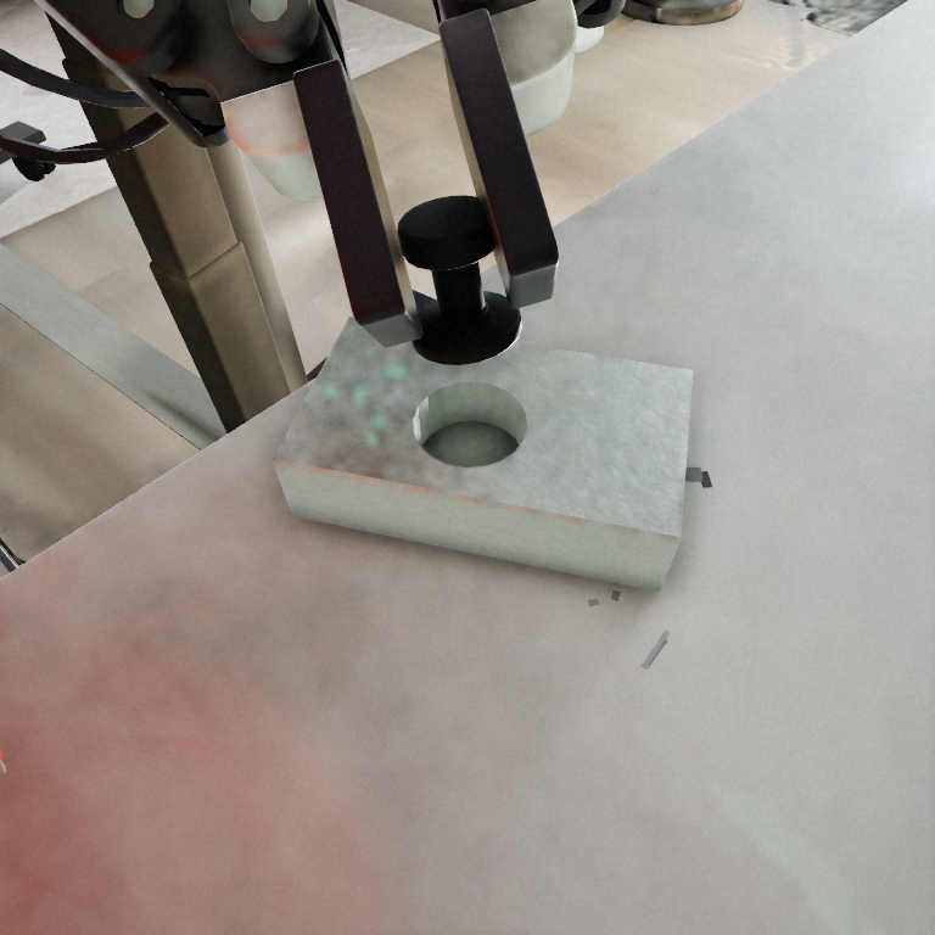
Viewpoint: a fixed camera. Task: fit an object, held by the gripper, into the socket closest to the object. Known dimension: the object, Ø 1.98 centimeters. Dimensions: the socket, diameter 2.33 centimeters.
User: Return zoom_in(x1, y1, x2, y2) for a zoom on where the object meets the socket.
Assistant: zoom_in(290, 110, 750, 570)
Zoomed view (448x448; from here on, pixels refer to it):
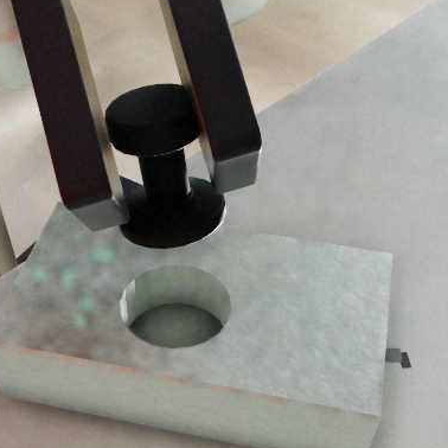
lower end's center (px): (172, 218)
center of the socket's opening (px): (175, 304)
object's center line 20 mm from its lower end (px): (154, 115)
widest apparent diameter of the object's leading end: 108 px
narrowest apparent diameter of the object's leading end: 59 px
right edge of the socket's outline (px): (231, 303)
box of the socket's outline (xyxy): [120, 264, 231, 348]
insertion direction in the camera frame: [0.01, 0.62, 0.79]
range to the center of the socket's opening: 14.6 cm
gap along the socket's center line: 2.4 cm
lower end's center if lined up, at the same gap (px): (174, 217)
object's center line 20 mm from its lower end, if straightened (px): (170, 123)
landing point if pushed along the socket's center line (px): (174, 306)

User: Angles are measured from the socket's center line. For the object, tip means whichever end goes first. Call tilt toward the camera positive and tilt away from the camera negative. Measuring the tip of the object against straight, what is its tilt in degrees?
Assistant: +8.2°

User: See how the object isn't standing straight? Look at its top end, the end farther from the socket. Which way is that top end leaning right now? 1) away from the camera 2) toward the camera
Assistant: 1

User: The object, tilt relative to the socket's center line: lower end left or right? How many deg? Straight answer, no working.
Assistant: right, 7.8°

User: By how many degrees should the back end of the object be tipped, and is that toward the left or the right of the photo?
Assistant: 7.8°, toward the right.
